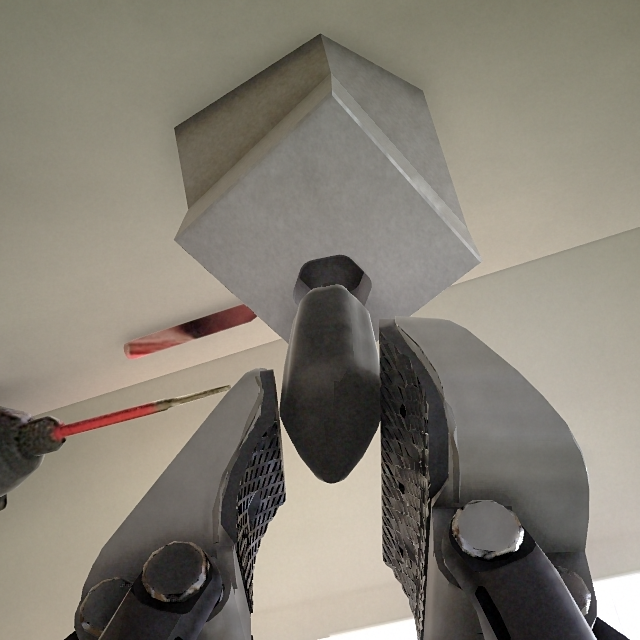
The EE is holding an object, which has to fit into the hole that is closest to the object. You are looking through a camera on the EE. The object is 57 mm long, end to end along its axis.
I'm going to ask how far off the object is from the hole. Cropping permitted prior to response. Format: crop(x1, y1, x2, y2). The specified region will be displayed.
crop(180, 190, 490, 500)
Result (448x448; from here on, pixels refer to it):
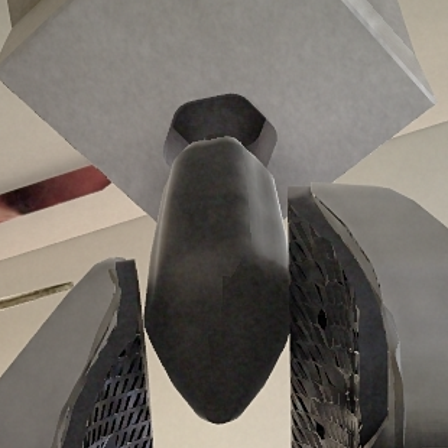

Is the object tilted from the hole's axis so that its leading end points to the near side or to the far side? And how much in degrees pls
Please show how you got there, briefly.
If it were straight, the object would be seen about 27° from end-on
It's seen about 32° from end-on
Its tail end leans 32 - 27 = 5° to the far side, so its leading end points to the near side
Final answer: 5° to the near side

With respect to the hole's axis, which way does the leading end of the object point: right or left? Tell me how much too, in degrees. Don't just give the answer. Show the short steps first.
Leading end at (217, 147)
50 mm back along its center line: (219, 370)
If it were straight, that would be at (221, 341)
The difference has a component of 2.9 px left
At about 8.5 px/mm, that's 2.9 / 8.5 = 0.3 mm
Its tail end leans asin(0.3 / 50) = 0° that way
Final answer: 0°

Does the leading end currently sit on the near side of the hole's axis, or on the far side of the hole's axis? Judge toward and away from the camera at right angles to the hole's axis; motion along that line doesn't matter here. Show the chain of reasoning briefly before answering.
Leading end at (217, 147), hole at (219, 145)
Gap along the axis ≈ 6.6 mm
Pushed straight in, it lands at (217, 129)
Its miss has a component of 16.2 px to the near side
Scale that way ≈ 5.39 px/mm
Offset = 16.2 / 5.39 = 3.0 mm
Final answer: near side

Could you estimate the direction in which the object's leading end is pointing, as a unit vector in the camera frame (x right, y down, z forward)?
[0.01, -0.57, 0.83]

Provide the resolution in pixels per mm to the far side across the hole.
5.3
